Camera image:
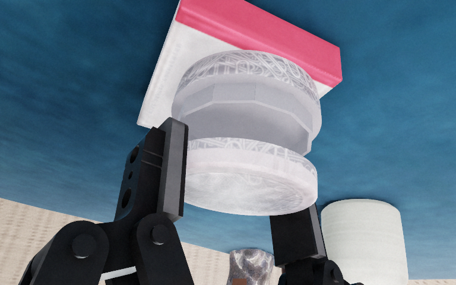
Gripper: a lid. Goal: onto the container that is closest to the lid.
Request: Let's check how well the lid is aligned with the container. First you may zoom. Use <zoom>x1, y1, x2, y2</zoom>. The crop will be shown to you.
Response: <zoom>150, 15, 420, 285</zoom>
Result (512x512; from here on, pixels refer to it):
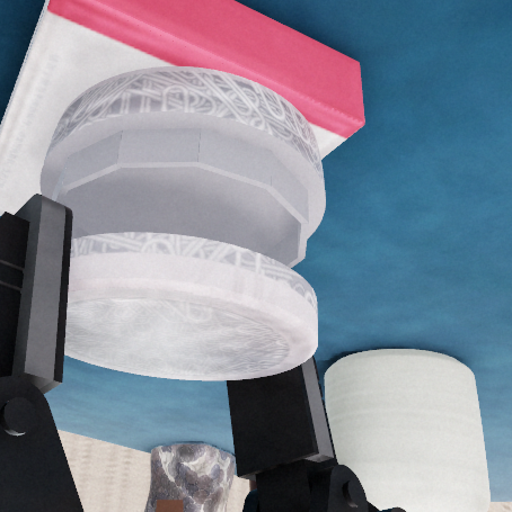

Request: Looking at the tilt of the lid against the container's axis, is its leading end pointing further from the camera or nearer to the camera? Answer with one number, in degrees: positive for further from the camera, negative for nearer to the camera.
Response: -3

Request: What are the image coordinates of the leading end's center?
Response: (168, 299)

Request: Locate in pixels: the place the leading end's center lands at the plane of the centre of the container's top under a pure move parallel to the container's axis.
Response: (173, 257)

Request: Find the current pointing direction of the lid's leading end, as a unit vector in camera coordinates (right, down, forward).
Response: [0.12, -0.89, 0.45]

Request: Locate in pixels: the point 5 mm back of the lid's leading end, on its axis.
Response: (166, 321)

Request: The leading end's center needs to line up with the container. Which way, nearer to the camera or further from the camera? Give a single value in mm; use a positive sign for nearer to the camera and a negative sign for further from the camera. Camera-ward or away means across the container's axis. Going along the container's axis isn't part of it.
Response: 8.1

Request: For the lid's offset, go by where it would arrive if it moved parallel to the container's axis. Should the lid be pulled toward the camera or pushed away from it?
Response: pulled

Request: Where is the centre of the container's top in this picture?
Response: (176, 240)
